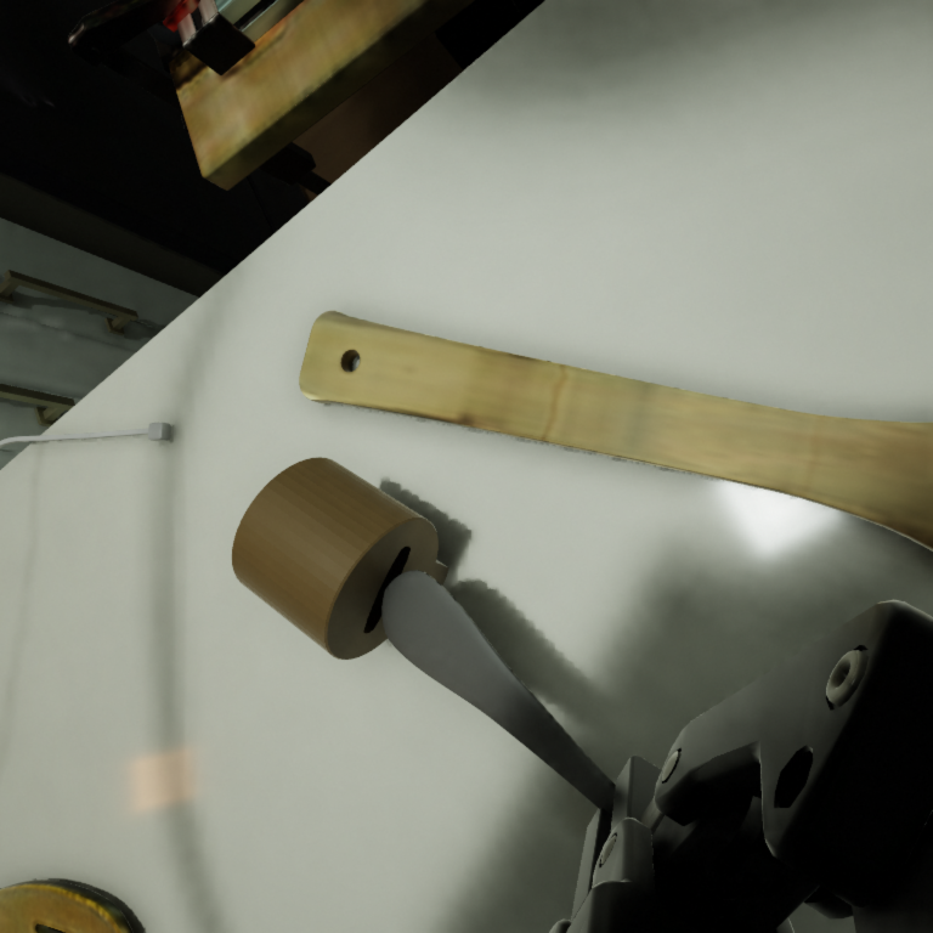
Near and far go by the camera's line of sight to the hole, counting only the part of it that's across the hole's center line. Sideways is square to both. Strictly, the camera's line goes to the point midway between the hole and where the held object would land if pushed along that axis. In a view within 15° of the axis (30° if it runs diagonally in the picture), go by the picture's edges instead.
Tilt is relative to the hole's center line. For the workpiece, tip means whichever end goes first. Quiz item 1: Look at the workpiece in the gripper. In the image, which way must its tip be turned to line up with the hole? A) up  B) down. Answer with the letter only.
B

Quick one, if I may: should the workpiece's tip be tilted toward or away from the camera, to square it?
Toward

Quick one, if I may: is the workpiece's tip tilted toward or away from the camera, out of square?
Away

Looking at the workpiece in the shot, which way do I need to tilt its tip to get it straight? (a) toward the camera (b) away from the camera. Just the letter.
a
